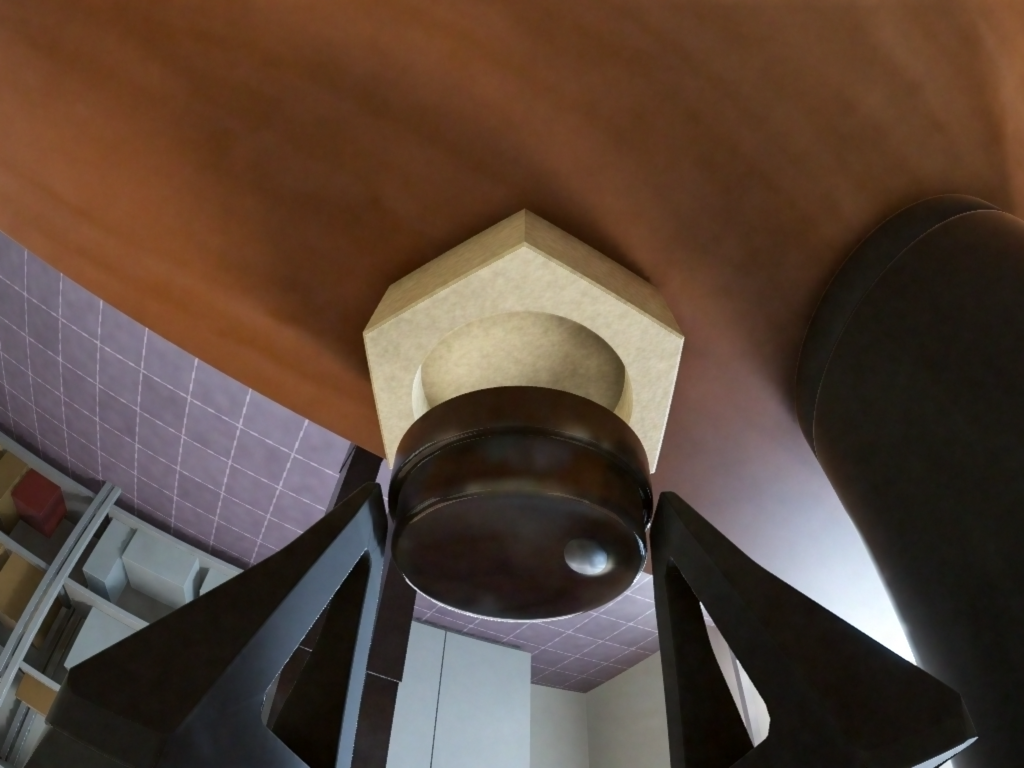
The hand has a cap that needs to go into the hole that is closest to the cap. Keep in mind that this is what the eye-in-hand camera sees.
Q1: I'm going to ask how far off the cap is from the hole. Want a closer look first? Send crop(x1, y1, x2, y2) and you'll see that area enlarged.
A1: crop(260, 230, 740, 710)
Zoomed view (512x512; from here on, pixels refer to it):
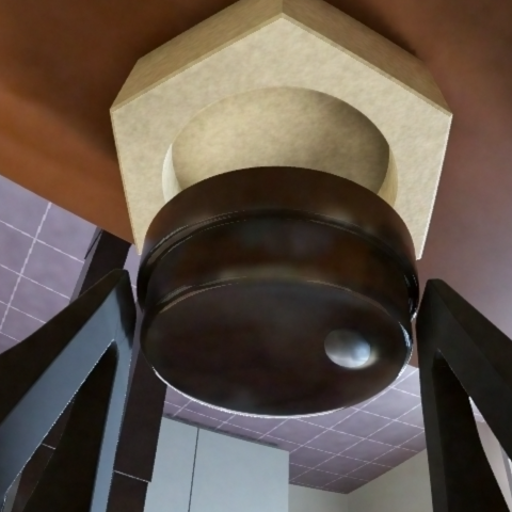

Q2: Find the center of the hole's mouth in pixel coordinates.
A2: (279, 192)

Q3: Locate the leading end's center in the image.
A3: (278, 274)

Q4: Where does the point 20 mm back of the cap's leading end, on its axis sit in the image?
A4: (275, 347)

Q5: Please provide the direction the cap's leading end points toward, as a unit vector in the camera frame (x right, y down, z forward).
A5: [0.04, -0.61, 0.79]

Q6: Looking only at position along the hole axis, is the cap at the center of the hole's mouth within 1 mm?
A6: No

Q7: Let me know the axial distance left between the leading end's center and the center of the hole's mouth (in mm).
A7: 29.9 mm

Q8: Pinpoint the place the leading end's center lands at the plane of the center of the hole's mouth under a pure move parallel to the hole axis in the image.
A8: (279, 193)

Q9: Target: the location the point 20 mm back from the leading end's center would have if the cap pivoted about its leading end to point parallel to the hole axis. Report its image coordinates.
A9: (277, 344)

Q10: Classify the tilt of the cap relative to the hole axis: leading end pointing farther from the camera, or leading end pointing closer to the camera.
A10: Closer

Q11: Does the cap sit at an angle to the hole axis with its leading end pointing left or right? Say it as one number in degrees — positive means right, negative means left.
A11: 1

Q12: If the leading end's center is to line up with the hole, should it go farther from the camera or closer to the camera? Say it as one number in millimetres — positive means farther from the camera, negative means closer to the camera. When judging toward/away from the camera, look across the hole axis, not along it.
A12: -0.2
